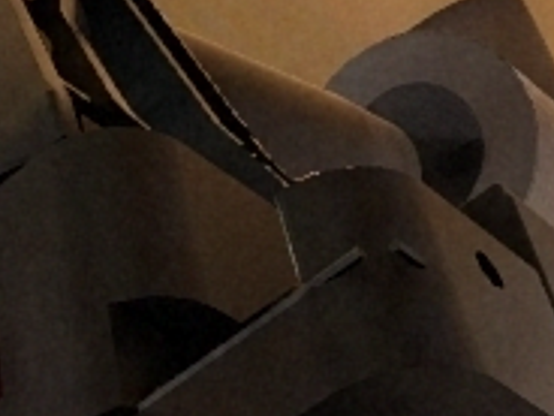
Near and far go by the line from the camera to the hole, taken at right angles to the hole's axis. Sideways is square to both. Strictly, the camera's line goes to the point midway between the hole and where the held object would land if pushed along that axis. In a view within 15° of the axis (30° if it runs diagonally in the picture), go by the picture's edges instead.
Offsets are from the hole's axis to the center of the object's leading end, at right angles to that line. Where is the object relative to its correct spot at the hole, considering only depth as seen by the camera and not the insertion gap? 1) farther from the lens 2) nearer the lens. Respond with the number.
2

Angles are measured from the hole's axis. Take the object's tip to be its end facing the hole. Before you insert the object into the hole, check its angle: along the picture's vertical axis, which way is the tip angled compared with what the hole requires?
Up

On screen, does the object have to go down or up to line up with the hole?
Up
